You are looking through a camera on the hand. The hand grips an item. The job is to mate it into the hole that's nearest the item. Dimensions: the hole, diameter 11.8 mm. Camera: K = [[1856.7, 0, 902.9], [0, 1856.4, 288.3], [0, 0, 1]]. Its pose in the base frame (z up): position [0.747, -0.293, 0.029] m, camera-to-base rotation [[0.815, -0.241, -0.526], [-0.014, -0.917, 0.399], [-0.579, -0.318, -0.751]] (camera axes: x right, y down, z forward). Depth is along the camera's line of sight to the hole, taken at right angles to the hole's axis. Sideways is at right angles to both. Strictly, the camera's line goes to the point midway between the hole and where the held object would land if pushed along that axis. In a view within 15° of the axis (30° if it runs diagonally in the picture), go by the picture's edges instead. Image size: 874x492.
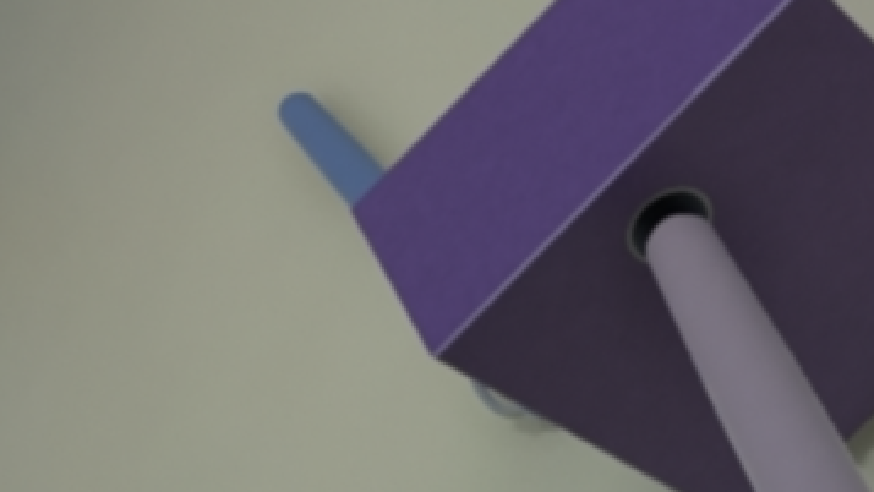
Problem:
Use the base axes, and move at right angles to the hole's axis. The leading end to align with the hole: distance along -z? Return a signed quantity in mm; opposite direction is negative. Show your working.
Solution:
Move right ≈ 0.2 mm, along [0.75, 0.57, -0.34]
Move farther from the camera ≈ 4.8 mm, along [-0.27, -0.20, -0.94]
z: 0.2 × -0.34 + 4.8 × -0.94 = -4.6 mm
Final answer: 4.6
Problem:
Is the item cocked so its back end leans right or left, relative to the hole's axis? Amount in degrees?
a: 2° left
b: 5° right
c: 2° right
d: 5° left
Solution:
d
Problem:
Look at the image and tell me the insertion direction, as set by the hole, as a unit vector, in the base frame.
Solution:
[-0.60, 0.80, 0.00]
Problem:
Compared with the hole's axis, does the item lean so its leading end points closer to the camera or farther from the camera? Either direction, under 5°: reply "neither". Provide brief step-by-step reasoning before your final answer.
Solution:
If it were straight, the item would be seen about 45° from end-on
It's seen about 37° from end-on
Its back end leans 45 - 37 = 8° closer to the camera, so its leading end points farther from the camera
Final answer: Farther
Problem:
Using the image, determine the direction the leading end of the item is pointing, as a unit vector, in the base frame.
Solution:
[-0.57, 0.81, -0.17]
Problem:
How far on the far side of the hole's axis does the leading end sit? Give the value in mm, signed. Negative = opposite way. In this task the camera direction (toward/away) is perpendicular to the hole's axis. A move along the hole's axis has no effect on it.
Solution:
-4.8
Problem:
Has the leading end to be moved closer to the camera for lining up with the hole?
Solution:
No
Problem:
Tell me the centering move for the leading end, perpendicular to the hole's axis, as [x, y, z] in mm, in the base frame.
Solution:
[-1.2, -0.9, -4.6]
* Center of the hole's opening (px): (670, 226)
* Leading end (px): (677, 238)
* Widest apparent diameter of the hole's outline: 84 px
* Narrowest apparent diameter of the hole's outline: 59 px
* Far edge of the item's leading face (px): (693, 260)
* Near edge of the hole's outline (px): (652, 201)
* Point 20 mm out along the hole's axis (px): (732, 309)
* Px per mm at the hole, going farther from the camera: 5.0
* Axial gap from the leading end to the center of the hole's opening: 7.6 mm
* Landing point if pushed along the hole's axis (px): (654, 207)
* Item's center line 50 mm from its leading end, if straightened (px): (852, 474)
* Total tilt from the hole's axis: 10°
